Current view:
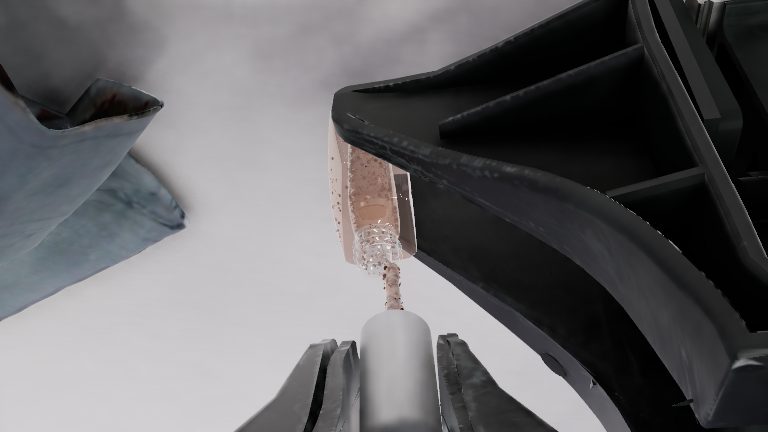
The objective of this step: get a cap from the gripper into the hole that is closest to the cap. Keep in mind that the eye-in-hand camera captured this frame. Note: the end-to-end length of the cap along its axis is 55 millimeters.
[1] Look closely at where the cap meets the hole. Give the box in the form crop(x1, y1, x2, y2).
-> crop(280, 200, 460, 380)
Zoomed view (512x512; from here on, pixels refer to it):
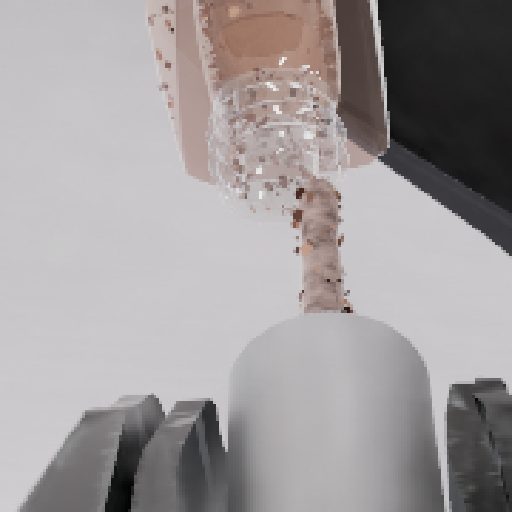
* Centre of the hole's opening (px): [280, 188]
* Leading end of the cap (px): [315, 193]
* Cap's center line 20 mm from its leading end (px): [324, 349]
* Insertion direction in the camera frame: [-0.05, -0.72, 0.69]
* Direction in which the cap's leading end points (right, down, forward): [-0.03, -0.52, 0.85]
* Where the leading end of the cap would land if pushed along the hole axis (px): [313, 166]
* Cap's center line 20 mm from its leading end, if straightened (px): [329, 396]
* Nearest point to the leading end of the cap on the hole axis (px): [281, 215]

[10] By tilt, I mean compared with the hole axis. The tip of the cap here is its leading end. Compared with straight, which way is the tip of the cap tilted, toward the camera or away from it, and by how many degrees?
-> Away from the camera, 15°

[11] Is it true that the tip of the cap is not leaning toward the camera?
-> Yes

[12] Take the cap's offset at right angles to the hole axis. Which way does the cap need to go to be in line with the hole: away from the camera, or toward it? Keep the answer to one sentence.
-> It needs to go away from the camera.

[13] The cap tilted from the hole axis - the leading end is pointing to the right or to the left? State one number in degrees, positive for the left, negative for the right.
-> -1
